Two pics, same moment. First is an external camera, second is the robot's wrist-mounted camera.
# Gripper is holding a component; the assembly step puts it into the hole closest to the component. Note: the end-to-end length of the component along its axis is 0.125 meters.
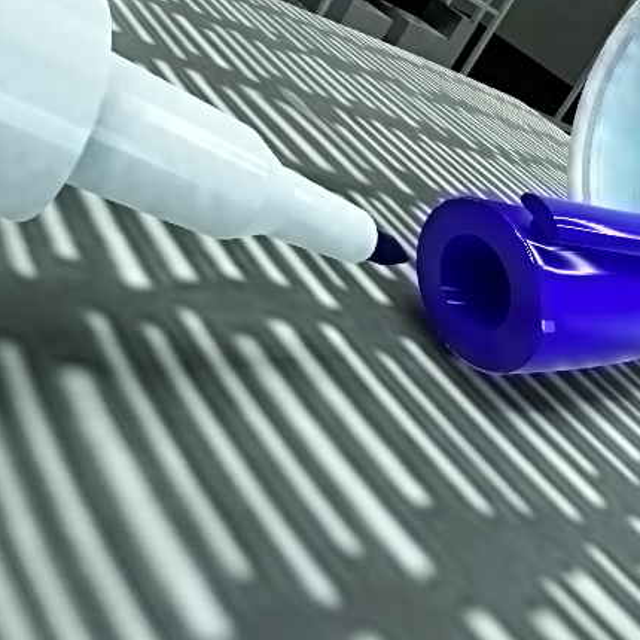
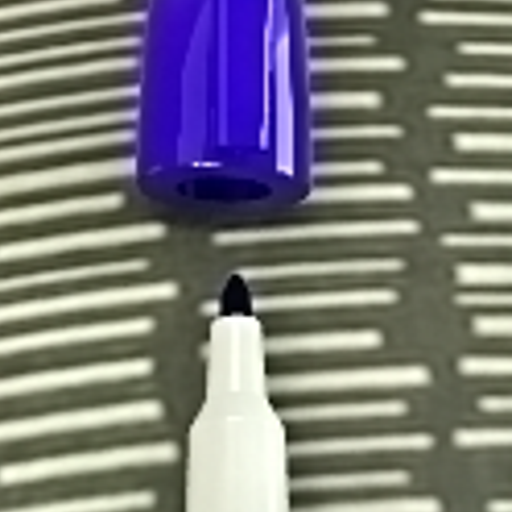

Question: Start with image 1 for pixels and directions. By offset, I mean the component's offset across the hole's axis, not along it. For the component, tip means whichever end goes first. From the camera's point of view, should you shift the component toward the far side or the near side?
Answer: The far side
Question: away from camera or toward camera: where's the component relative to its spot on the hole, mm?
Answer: toward camera, 3.0 mm
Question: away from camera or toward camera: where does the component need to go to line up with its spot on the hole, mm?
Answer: away from camera, 3.0 mm
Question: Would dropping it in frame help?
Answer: Yes
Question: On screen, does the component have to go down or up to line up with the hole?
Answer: Down
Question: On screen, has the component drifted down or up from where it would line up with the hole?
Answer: Up
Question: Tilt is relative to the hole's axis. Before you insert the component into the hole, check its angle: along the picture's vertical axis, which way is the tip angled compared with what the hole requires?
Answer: Down
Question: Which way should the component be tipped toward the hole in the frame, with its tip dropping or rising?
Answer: rising
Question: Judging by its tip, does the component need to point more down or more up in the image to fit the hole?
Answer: up
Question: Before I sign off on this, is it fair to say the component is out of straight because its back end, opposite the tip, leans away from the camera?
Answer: No
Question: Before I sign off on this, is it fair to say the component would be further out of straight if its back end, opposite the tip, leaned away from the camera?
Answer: No
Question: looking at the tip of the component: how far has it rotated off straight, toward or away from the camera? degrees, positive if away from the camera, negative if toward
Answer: +8°
